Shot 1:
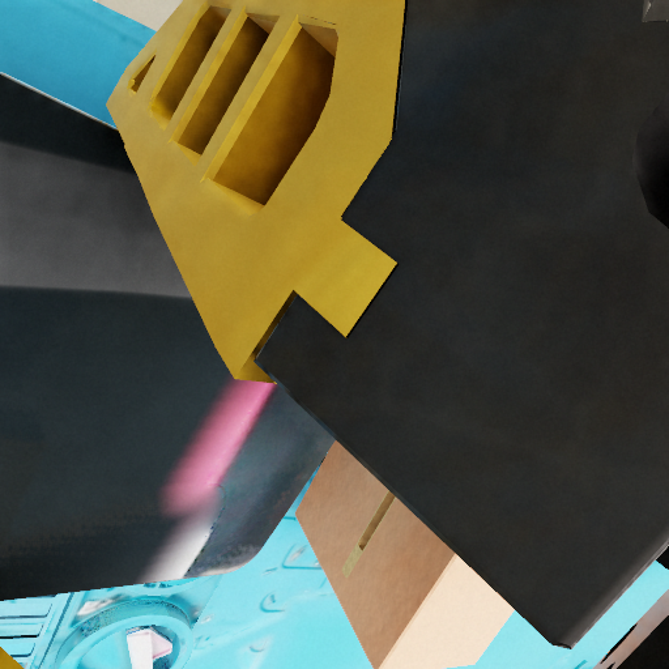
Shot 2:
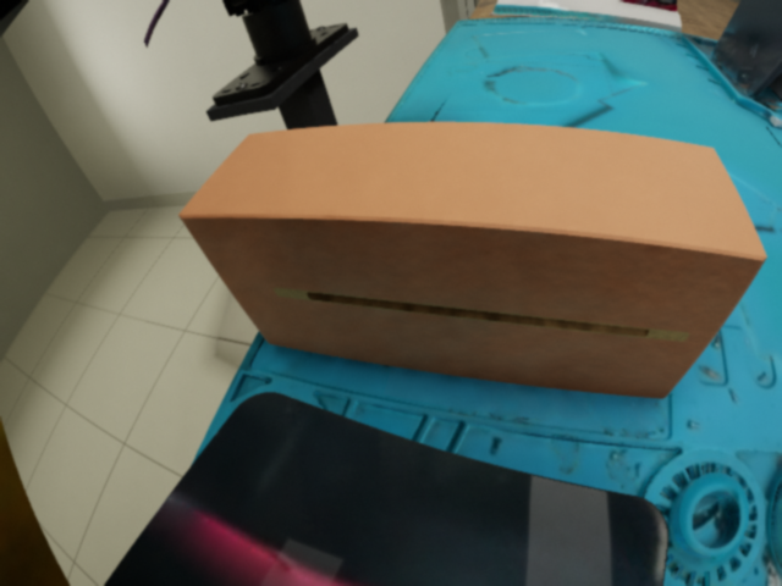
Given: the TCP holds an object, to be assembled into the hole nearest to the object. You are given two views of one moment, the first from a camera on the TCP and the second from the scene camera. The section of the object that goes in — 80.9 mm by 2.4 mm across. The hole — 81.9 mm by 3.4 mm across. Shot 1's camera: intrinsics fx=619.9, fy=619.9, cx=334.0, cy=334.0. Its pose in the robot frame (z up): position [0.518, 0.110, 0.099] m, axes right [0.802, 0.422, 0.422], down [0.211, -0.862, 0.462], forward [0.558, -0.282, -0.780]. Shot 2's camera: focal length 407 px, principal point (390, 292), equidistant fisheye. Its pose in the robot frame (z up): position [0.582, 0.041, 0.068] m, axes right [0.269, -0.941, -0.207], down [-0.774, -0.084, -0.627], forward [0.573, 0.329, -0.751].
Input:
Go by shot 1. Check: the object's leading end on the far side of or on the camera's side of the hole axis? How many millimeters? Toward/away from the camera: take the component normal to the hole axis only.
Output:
Camera's side, 5 mm

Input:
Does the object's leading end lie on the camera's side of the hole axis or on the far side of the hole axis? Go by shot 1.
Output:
Camera's side

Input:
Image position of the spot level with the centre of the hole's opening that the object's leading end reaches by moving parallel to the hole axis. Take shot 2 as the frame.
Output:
(477, 296)

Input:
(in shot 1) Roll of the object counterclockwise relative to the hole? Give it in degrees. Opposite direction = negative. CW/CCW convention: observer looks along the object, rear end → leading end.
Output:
-1

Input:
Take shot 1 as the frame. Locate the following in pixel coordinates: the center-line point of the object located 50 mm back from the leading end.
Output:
(138, 416)

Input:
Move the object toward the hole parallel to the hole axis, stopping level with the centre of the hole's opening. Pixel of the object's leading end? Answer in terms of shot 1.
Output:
(440, 453)

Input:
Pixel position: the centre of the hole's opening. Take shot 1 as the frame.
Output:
(429, 430)

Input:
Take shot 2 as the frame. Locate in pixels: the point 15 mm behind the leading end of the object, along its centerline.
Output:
(411, 529)

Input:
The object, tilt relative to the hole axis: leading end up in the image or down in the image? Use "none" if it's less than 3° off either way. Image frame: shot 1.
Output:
none

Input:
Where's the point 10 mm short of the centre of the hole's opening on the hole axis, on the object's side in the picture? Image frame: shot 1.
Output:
(401, 426)

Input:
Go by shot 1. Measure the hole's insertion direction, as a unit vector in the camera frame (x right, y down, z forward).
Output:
[0.80, 0.21, 0.56]

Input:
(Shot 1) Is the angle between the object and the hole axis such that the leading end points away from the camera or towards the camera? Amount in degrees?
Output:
Away, 14°

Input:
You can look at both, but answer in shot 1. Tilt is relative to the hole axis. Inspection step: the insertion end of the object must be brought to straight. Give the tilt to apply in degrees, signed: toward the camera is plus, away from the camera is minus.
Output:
14°

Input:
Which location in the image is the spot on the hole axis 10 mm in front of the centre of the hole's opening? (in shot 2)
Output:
(462, 352)

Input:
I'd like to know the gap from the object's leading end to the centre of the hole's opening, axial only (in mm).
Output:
33 mm

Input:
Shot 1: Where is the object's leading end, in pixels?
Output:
(335, 437)

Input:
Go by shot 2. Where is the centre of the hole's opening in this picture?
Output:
(470, 314)

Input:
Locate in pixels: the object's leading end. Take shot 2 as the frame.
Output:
(445, 450)

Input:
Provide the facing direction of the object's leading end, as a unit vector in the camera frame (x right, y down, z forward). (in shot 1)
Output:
[0.64, 0.19, 0.74]
